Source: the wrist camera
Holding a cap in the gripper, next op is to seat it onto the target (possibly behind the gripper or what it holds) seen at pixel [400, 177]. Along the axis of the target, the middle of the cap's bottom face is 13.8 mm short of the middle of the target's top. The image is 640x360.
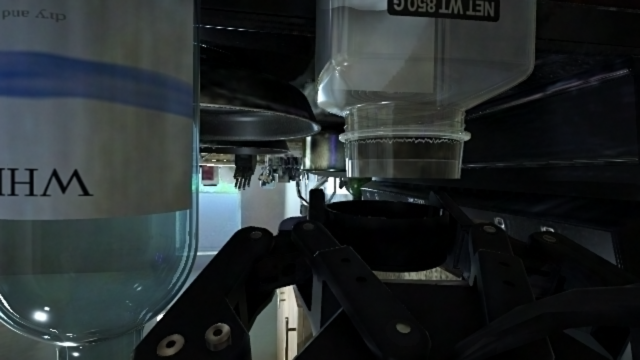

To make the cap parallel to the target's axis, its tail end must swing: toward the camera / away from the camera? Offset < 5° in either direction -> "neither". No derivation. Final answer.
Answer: neither
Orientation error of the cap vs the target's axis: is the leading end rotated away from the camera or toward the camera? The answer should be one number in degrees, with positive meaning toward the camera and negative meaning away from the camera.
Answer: 3
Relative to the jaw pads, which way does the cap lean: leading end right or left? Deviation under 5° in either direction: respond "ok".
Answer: ok
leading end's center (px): (383, 207)
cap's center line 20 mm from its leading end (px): (382, 251)
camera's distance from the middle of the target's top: 14.9 cm
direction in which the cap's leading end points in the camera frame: [0.02, -1.00, -0.07]
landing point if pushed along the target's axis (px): (384, 177)
